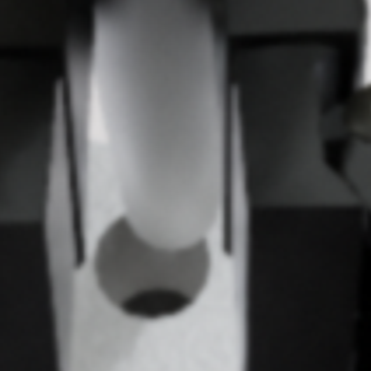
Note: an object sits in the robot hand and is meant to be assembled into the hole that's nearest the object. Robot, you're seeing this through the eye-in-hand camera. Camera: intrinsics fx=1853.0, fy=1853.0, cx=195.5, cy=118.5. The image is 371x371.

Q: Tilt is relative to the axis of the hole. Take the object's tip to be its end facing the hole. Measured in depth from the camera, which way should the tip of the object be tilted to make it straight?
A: Toward the camera
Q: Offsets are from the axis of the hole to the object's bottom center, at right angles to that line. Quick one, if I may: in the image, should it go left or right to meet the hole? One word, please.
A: left
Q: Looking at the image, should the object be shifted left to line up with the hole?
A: Yes
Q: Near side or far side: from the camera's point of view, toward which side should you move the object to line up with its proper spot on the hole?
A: Near side
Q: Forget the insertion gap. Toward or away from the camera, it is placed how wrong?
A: Too far away from the camera
